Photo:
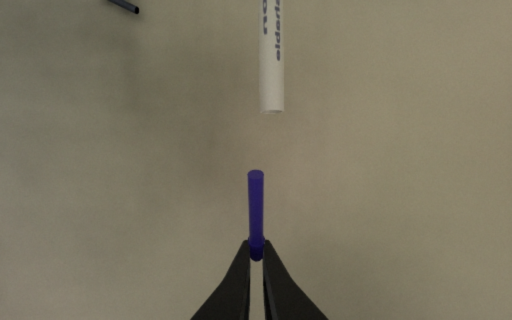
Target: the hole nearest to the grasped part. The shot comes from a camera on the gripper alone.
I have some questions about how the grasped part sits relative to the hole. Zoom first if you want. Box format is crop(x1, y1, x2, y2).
crop(130, 50, 360, 280)
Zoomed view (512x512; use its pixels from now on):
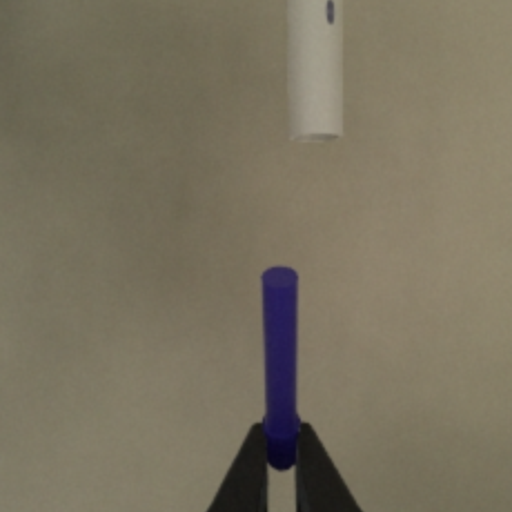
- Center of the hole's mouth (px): (316, 137)
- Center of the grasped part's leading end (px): (279, 276)
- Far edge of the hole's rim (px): (315, 141)
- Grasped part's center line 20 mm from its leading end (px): (280, 364)
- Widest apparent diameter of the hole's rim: 45 px
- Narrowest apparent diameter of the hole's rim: 7 px
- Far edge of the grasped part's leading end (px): (280, 266)
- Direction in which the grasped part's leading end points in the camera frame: [-0.01, -0.85, -0.53]
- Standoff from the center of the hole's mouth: 21.6 mm
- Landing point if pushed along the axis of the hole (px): (276, 141)
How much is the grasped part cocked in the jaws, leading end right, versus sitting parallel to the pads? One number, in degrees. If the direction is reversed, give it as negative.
-1
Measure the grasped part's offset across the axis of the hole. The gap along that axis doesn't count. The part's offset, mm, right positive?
-6.1 mm
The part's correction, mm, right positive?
6.1 mm
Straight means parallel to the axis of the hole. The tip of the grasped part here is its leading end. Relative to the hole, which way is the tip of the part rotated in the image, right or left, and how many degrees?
Right, 2 degrees
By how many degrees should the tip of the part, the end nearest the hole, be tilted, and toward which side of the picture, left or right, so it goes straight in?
2° to the left
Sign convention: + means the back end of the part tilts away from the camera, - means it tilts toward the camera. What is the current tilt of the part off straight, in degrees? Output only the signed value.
+28
